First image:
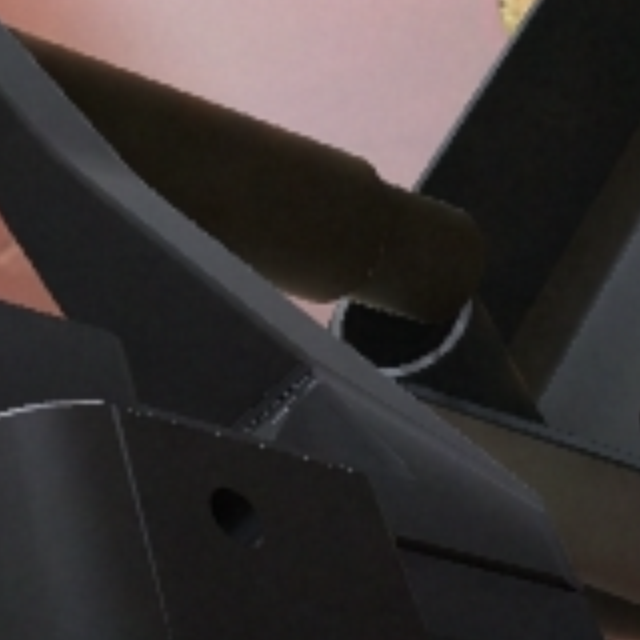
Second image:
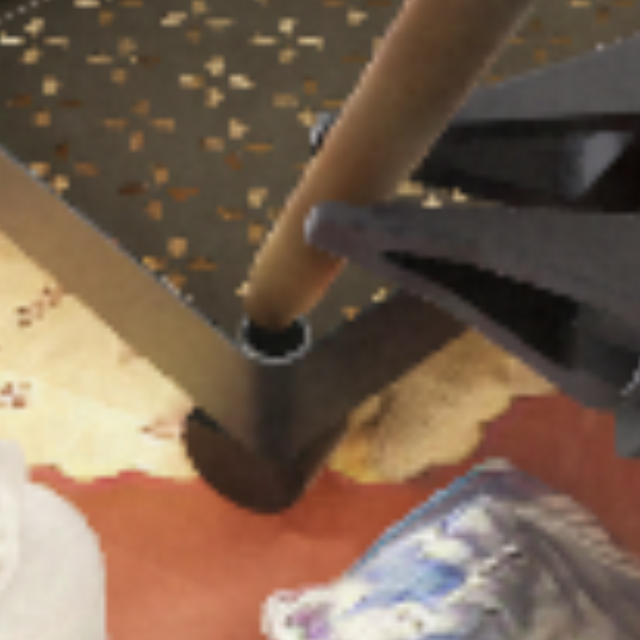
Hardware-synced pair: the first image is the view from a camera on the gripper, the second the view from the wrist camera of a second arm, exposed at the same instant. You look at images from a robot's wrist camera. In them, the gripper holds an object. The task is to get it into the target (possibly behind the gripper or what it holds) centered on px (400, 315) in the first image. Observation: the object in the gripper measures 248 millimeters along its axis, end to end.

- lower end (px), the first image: (441, 265)
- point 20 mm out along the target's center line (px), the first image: (329, 204)
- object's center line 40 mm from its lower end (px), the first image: (174, 174)
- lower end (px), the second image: (271, 302)
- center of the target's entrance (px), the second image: (274, 335)
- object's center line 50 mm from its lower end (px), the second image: (316, 234)
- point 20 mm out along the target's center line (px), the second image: (275, 274)
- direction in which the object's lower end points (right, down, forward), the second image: [-0.21, 0.25, 0.95]
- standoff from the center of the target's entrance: 3.6 mm
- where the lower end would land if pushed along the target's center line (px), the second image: (271, 313)
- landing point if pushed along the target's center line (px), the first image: (453, 284)
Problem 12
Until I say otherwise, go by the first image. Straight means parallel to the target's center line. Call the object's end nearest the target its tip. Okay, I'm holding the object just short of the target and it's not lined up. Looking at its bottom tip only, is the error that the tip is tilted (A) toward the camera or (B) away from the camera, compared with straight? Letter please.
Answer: B
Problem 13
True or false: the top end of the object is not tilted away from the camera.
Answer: True
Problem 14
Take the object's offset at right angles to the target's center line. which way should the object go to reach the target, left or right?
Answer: left
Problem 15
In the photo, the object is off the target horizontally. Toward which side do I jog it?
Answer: The left side
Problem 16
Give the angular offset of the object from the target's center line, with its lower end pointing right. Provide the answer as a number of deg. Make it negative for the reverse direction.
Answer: +28
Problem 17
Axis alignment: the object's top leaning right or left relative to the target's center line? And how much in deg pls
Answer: left, 28 degrees
